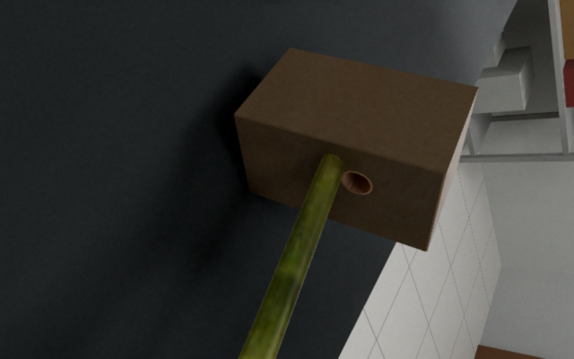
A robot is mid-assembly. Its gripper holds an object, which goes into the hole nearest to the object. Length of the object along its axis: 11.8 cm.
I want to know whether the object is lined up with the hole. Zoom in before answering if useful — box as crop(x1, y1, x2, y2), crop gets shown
crop(270, 100, 410, 240)
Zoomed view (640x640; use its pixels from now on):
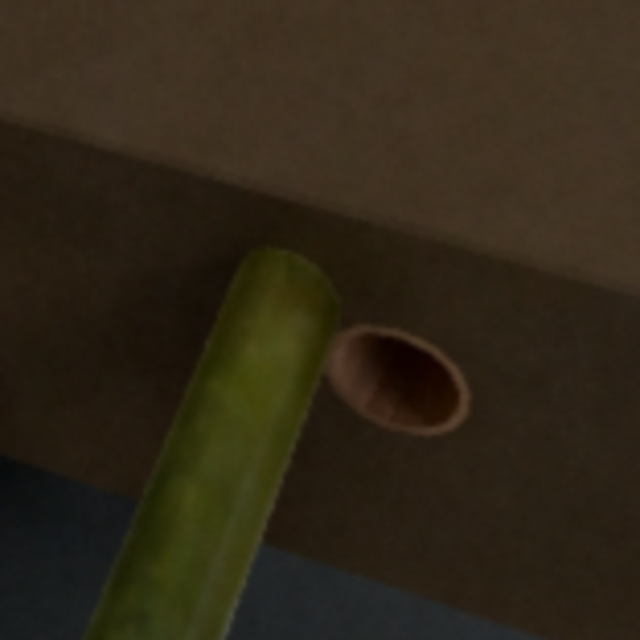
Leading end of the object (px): [293, 285]
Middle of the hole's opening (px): [396, 381]
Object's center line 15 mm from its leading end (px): [218, 454]
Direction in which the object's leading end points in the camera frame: [0.36, -0.69, 0.63]
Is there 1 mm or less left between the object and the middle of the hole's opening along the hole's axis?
Yes
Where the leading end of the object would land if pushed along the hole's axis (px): [296, 280]
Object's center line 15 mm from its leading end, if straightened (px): [195, 452]
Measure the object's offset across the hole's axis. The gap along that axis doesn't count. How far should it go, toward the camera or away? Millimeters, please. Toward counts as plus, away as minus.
-4 mm
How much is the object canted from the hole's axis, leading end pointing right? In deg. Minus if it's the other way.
-5
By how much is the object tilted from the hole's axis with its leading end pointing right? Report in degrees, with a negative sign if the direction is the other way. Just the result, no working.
-5
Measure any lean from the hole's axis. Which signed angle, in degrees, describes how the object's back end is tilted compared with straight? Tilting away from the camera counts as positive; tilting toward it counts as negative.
-3°
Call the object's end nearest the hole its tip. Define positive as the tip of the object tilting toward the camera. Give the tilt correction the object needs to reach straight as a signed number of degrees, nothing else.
3
